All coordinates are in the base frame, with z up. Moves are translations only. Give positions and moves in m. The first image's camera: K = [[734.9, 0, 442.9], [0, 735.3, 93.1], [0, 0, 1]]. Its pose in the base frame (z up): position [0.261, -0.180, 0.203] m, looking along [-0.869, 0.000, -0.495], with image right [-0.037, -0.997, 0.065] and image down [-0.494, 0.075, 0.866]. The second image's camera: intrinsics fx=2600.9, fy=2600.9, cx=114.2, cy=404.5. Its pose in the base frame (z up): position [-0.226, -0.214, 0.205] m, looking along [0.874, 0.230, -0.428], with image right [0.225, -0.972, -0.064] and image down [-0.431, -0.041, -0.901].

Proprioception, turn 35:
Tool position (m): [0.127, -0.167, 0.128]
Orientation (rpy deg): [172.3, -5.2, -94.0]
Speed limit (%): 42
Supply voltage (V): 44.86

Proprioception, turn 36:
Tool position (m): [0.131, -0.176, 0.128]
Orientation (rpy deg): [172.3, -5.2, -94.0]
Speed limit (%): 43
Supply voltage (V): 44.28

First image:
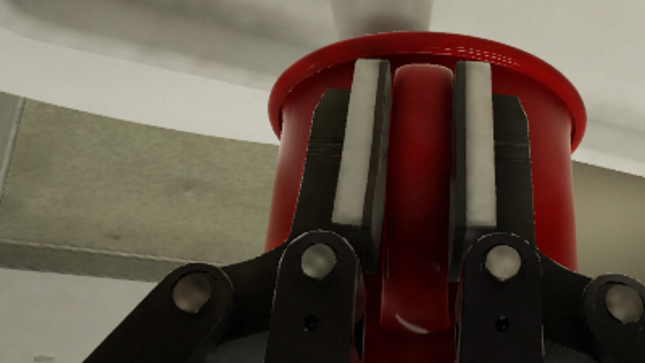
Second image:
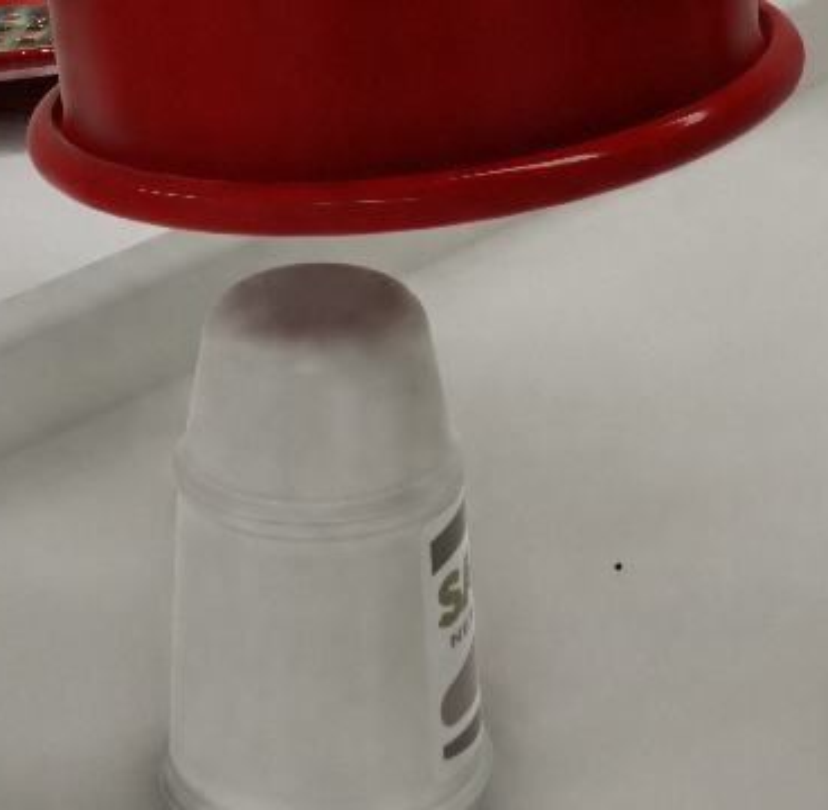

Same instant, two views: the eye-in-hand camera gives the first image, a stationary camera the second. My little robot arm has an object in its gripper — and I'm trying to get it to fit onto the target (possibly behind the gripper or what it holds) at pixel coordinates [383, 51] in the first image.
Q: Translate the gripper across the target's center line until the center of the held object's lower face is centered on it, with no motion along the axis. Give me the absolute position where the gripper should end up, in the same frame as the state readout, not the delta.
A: [0.131, -0.164, 0.128]

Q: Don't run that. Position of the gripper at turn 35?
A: [0.127, -0.167, 0.128]

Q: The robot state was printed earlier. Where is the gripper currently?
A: [0.131, -0.176, 0.128]

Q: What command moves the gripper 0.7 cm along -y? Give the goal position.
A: [0.131, -0.183, 0.128]
